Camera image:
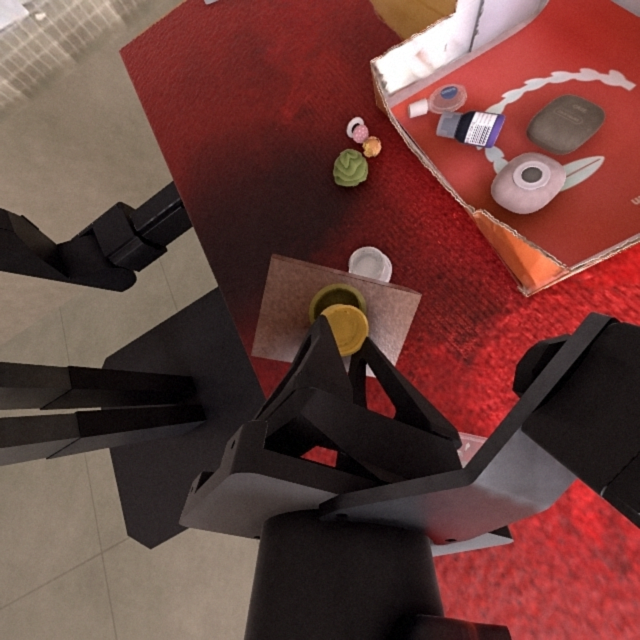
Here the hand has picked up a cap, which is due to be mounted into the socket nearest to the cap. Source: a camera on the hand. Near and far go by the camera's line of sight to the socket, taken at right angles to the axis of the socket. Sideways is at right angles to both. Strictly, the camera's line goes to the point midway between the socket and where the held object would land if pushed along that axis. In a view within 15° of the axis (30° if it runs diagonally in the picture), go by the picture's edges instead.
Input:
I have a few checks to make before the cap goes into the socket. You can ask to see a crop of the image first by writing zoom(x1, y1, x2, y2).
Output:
zoom(250, 230, 390, 370)
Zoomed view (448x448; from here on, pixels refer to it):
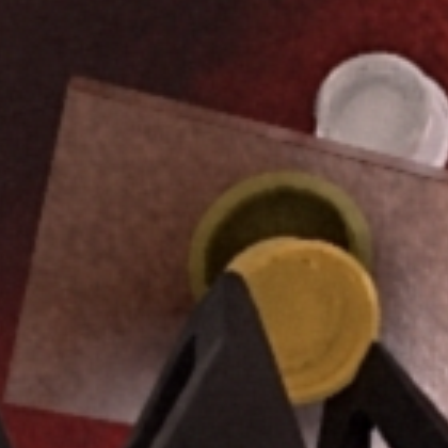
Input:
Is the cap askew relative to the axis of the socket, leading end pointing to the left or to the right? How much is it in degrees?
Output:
10° left
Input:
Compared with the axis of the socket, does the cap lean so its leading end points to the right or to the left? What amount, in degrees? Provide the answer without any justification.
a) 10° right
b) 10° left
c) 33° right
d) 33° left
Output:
b
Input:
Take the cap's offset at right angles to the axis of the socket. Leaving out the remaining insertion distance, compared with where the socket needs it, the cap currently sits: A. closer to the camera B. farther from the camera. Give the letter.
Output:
B
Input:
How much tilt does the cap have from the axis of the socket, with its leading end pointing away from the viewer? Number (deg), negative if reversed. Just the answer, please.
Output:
3
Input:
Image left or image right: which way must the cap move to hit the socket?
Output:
Image right
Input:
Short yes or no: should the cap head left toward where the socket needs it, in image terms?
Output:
No
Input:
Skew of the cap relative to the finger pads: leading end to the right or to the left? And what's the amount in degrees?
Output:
0°
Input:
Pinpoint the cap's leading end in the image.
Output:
(280, 309)
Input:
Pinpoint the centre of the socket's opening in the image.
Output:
(281, 263)
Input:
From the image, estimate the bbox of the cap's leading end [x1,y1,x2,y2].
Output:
[209, 236, 348, 379]
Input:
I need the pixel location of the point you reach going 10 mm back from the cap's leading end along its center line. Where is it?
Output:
(296, 320)
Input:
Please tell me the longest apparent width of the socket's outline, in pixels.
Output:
157
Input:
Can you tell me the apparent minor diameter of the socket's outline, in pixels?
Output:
146
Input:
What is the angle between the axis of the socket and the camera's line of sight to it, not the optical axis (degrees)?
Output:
21
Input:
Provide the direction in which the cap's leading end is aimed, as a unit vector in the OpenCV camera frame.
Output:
[-0.25, -0.19, 0.95]
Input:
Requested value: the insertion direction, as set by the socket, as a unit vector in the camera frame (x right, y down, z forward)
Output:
[-0.13, -0.32, 0.94]
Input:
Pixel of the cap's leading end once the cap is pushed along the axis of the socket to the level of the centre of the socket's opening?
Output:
(275, 300)
